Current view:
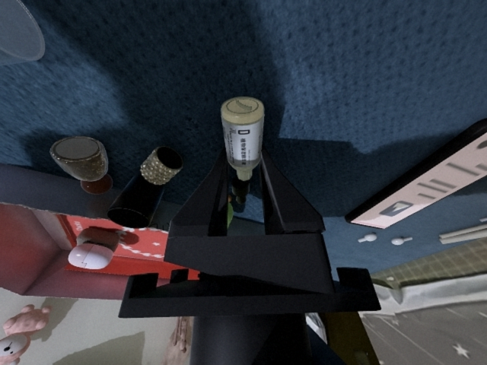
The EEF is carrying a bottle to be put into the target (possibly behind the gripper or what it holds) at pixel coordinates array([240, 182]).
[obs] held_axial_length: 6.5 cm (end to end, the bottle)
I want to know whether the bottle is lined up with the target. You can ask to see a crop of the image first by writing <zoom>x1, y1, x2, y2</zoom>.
<zoom>180, 110, 280, 210</zoom>
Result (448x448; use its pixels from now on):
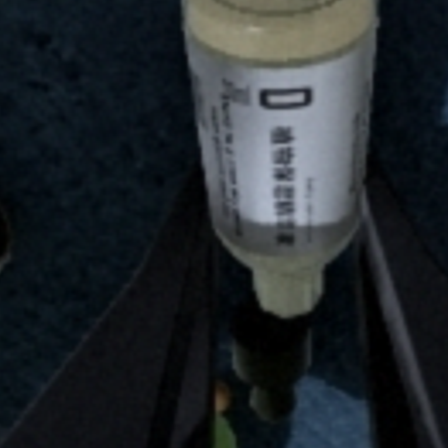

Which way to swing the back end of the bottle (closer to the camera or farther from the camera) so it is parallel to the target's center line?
Farther

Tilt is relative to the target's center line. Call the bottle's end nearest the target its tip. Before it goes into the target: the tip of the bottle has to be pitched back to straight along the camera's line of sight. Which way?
Toward the lens
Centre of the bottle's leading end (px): (288, 291)
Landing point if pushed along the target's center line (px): (289, 331)
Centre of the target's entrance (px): (269, 324)
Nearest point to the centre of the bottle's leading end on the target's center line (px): (267, 285)
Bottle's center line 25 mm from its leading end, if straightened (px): (284, 189)
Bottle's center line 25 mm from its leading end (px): (285, 200)
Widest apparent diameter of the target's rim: 69 px
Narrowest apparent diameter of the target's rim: 48 px
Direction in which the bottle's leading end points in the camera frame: [0.03, 0.63, 0.78]
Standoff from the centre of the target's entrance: 11.5 mm
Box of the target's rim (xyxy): [235, 301, 304, 349]
